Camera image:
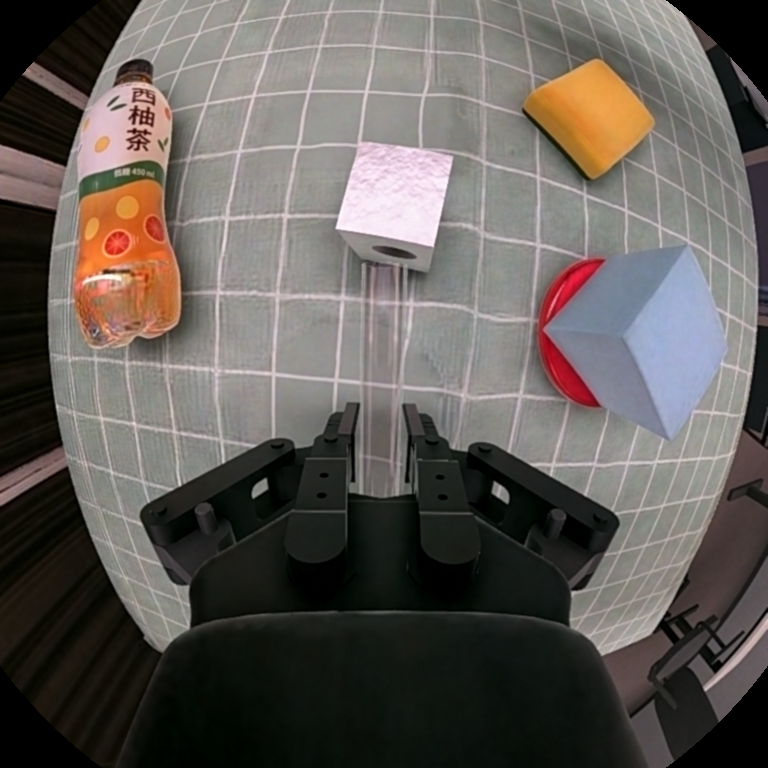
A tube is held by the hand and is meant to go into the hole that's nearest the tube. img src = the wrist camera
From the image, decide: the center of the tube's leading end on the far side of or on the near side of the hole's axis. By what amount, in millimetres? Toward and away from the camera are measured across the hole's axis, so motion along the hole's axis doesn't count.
Unclear from this view: probably between 10.0 mm to the near side and 0.0 mm. I'd look again from closer, or from another side.

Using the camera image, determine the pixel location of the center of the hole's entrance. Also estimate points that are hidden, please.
(394, 252)

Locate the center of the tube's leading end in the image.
(384, 264)

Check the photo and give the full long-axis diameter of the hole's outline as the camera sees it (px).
46 px

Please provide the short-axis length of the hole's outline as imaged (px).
9 px

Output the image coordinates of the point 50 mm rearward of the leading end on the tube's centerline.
(381, 375)

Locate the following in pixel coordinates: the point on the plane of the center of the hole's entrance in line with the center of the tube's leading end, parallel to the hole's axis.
(388, 250)

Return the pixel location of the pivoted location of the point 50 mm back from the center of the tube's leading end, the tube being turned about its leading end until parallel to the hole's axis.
(360, 373)
